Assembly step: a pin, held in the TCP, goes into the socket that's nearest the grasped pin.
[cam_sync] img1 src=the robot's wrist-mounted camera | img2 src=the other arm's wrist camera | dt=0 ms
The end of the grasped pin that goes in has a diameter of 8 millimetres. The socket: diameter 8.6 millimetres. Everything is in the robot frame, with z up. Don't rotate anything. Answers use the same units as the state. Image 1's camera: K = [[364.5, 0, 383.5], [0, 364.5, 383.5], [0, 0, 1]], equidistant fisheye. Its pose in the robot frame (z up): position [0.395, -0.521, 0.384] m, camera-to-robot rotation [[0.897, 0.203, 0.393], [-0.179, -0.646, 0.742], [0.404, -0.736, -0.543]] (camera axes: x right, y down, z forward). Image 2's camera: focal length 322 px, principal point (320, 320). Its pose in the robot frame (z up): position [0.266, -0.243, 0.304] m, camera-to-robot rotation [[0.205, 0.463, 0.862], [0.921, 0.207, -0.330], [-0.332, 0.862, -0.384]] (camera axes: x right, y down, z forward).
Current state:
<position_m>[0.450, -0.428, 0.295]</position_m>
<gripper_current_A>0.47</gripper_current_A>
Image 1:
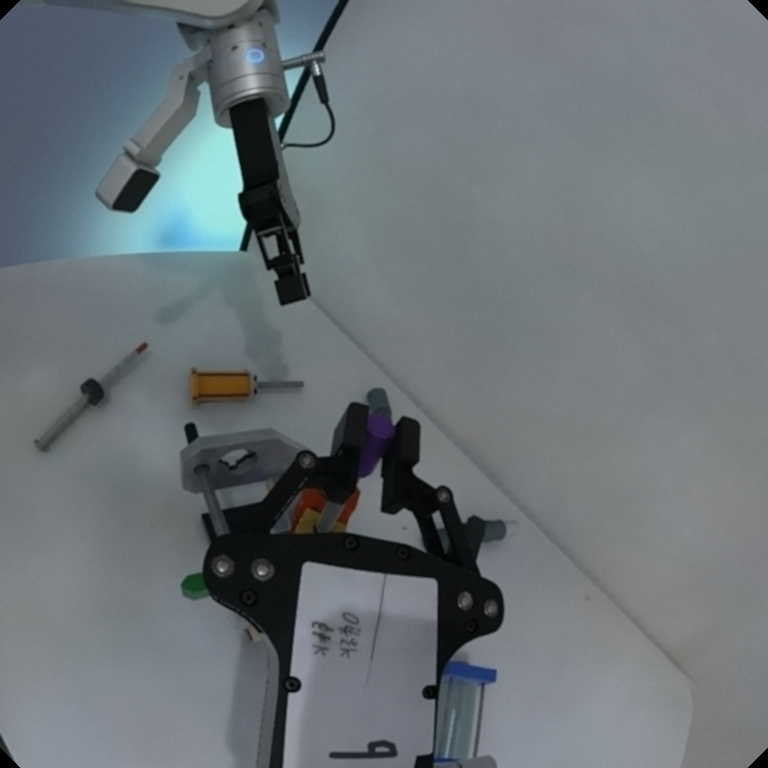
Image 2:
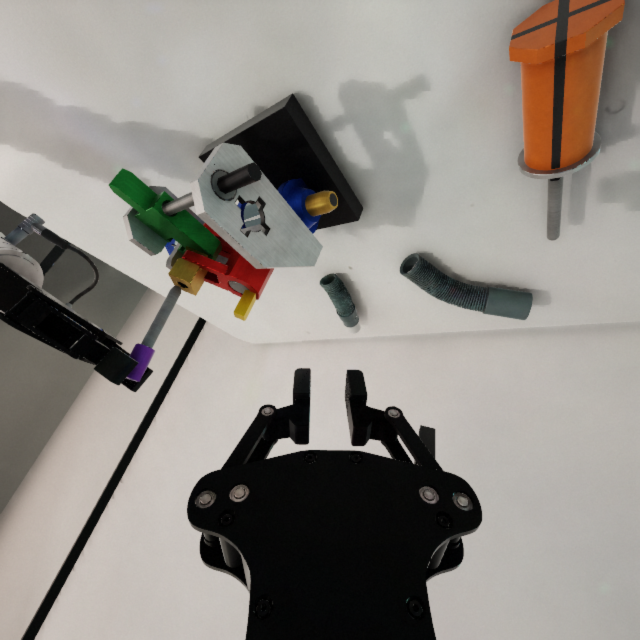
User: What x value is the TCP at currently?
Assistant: 0.450
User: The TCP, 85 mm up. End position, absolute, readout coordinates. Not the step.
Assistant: [0.450, -0.428, 0.380]
